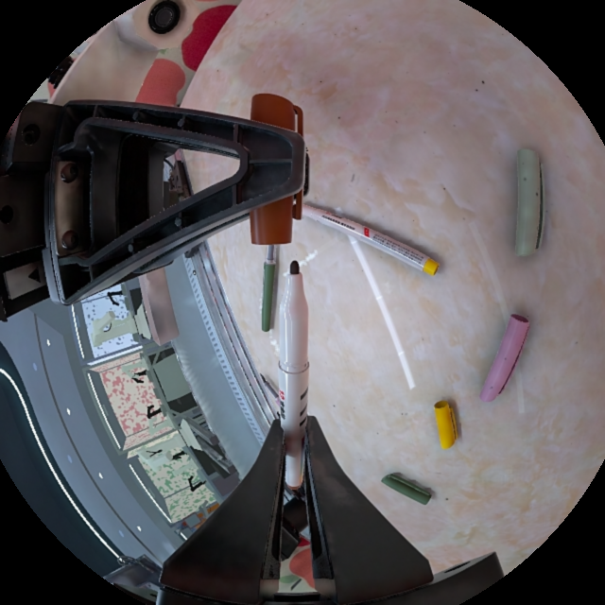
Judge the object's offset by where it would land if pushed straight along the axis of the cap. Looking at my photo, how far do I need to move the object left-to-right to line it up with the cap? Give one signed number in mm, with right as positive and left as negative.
-6 mm

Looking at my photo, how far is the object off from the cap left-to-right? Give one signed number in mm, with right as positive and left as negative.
+6 mm

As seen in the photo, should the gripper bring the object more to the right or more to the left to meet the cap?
It should bring it more to the left.

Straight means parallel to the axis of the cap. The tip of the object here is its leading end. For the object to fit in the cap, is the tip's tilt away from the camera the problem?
No
